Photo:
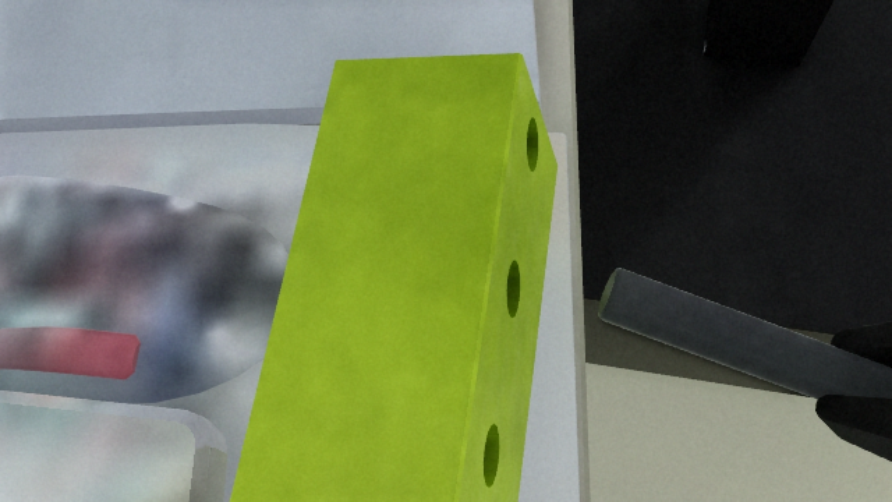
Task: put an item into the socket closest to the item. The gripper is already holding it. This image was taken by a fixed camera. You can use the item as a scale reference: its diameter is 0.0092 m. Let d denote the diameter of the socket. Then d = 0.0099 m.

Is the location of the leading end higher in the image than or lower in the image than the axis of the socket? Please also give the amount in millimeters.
0.1 mm higher
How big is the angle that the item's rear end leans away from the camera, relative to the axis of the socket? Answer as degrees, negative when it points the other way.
18
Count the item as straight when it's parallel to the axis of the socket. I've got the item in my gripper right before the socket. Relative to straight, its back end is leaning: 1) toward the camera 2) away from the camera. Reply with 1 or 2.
2
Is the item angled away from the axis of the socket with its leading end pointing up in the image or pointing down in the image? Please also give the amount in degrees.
18 degrees up
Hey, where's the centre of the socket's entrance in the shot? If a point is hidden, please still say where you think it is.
(513, 289)
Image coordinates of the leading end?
(606, 292)
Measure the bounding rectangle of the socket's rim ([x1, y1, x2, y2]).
[506, 260, 520, 318]
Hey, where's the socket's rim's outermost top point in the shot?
(514, 259)
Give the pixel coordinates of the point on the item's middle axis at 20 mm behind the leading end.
(722, 334)
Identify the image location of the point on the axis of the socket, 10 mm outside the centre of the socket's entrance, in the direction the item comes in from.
(572, 291)
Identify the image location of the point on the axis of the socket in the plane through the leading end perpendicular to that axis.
(606, 292)
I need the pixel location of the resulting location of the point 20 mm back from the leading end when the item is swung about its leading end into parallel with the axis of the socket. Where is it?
(734, 297)
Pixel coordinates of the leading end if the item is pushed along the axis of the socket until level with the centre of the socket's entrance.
(513, 288)
